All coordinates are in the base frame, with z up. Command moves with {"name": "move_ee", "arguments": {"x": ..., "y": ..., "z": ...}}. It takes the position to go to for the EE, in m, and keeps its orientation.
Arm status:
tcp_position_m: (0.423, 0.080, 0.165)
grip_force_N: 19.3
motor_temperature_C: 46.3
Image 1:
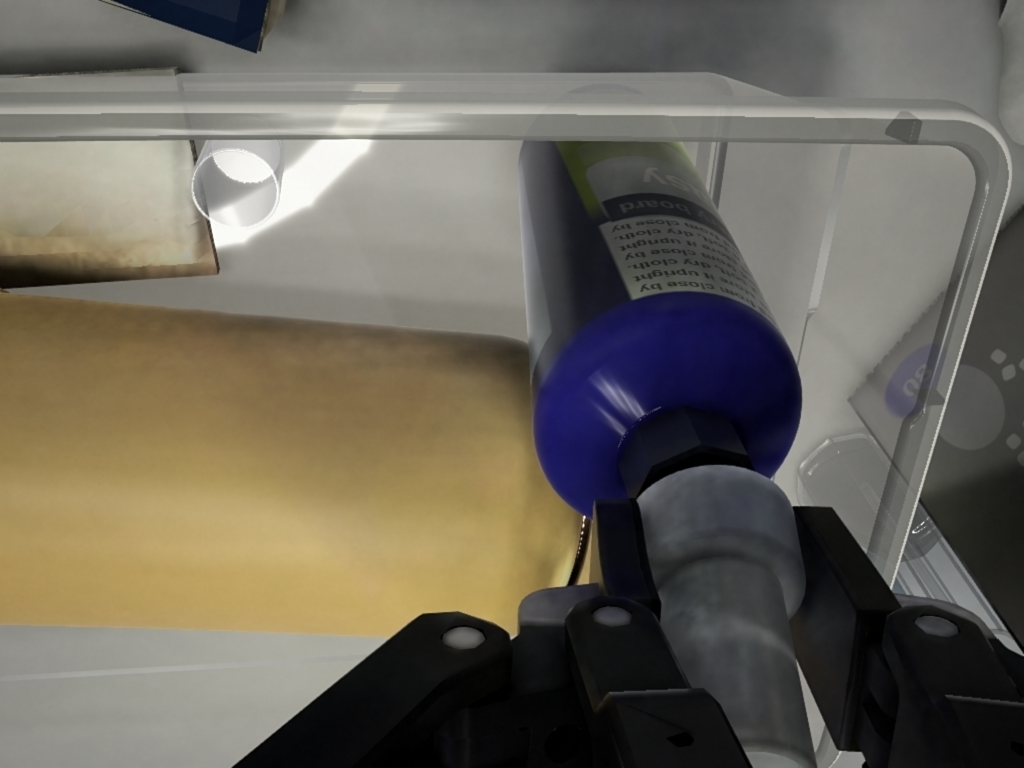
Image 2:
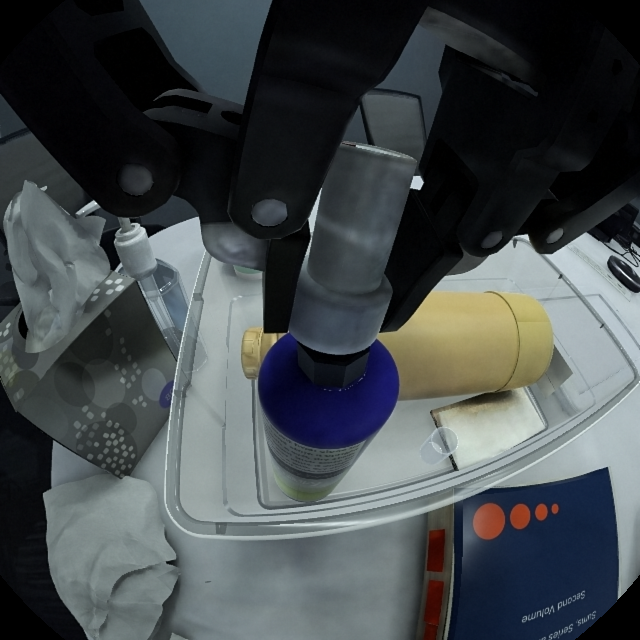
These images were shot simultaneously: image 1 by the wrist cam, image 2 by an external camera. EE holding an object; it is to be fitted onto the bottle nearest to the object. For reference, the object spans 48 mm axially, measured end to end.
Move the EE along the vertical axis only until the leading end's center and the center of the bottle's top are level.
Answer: {"name": "move_ee", "arguments": {"x": 0.423, "y": 0.080, "z": 0.160}}
